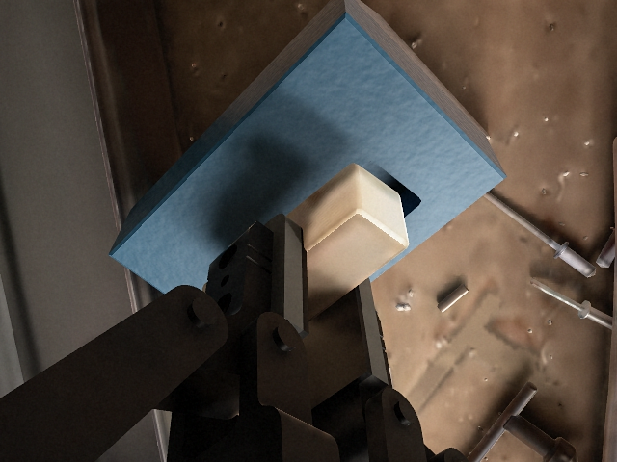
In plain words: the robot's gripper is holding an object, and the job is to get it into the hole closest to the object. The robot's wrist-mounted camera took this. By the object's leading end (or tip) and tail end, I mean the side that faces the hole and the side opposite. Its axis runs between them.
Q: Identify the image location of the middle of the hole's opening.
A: (317, 248)
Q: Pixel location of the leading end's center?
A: (296, 243)
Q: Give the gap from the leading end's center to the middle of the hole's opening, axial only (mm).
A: 12.6 mm
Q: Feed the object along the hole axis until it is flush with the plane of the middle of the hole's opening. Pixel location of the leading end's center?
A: (297, 218)
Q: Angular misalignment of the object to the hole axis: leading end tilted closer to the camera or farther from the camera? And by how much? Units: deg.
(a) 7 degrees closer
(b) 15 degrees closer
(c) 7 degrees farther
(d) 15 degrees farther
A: a
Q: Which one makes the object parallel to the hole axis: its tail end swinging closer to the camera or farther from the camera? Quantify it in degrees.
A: closer, 7 degrees
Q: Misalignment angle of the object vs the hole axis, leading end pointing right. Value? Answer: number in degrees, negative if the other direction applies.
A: -1
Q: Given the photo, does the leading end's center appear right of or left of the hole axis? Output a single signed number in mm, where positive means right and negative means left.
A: -6.0
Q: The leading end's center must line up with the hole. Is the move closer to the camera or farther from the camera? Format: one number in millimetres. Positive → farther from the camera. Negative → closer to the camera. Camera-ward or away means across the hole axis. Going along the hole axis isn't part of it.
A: 9.9
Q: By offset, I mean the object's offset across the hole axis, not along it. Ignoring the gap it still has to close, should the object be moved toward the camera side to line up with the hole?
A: No
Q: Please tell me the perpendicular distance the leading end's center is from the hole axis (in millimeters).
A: 11.6 mm
